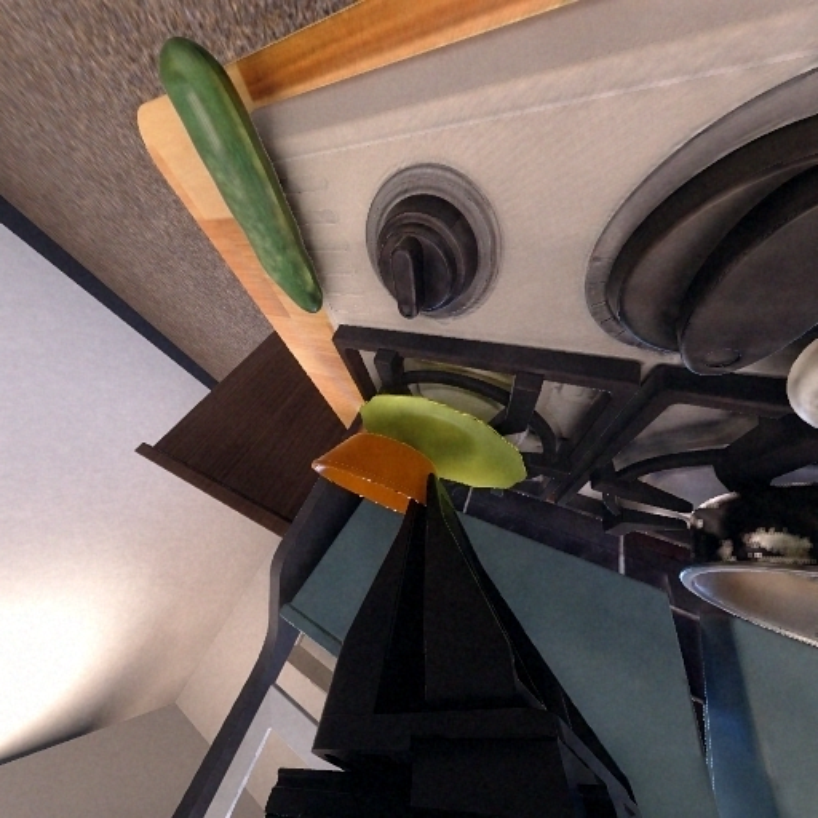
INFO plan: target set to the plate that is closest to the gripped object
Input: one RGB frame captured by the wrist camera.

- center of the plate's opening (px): x=435, y=449
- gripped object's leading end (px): x=394, y=453
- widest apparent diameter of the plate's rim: 136 px
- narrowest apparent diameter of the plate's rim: 55 px
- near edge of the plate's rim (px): x=454, y=420
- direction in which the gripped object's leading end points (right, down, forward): [0.34, -0.82, 0.45]
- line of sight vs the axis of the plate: 67°
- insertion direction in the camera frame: [0.40, -0.78, 0.49]
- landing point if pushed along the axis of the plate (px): x=402, y=438

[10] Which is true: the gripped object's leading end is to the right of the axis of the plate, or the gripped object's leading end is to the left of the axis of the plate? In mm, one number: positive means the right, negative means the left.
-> -21.4

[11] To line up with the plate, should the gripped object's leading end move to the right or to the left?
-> right

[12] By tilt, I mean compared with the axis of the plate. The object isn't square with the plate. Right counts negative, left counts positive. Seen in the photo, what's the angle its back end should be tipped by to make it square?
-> 4°

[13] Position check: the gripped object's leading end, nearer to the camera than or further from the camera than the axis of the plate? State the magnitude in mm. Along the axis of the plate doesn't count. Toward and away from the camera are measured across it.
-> Hard to tell from this view: somewhere between 3.0 mm nearer and 8.0 mm further. A closer look or another angle would help.
